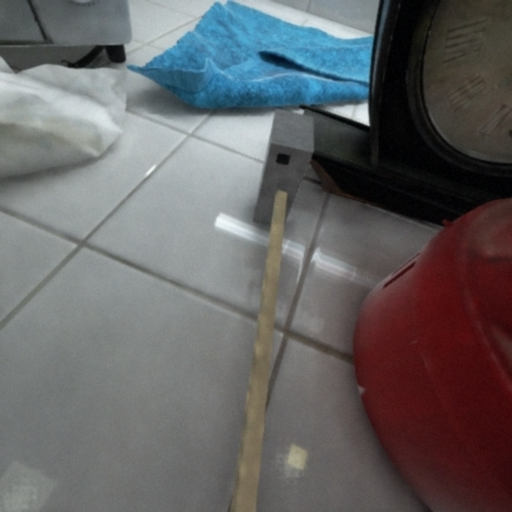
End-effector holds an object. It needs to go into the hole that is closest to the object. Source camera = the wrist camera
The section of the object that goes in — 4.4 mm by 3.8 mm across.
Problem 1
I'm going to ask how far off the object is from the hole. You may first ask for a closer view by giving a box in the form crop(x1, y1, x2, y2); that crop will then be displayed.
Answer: crop(230, 150, 350, 270)
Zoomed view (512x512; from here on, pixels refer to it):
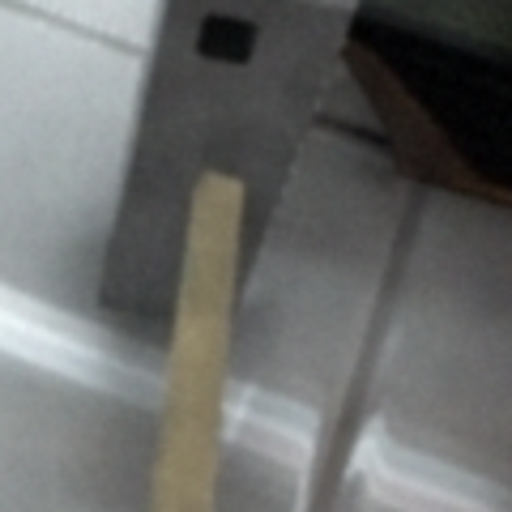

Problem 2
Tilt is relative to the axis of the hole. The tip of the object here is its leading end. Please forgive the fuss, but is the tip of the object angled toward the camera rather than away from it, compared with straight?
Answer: No

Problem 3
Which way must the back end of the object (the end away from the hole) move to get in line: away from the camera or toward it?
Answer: Away from the camera

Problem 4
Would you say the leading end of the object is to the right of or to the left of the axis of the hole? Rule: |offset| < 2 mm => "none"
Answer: none

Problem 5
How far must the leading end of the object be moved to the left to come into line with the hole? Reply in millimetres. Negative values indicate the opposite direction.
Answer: 0.6

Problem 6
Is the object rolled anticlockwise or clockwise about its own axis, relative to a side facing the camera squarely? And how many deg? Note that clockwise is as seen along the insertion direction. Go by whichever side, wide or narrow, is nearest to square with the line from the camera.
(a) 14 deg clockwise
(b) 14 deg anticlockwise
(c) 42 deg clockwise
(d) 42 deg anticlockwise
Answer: a

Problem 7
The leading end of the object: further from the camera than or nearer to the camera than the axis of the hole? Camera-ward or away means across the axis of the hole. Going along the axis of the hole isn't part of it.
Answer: further

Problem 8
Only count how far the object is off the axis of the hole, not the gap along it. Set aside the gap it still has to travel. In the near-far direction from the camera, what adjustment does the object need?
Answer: Move it nearer the camera.
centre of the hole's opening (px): (226, 39)
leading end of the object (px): (218, 190)
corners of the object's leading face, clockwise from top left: (203, 169), (246, 182), (232, 210), (191, 197)
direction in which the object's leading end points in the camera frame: [0.14, -0.81, 0.57]
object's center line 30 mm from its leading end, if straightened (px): (195, 435)
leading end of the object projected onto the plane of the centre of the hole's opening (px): (229, 76)
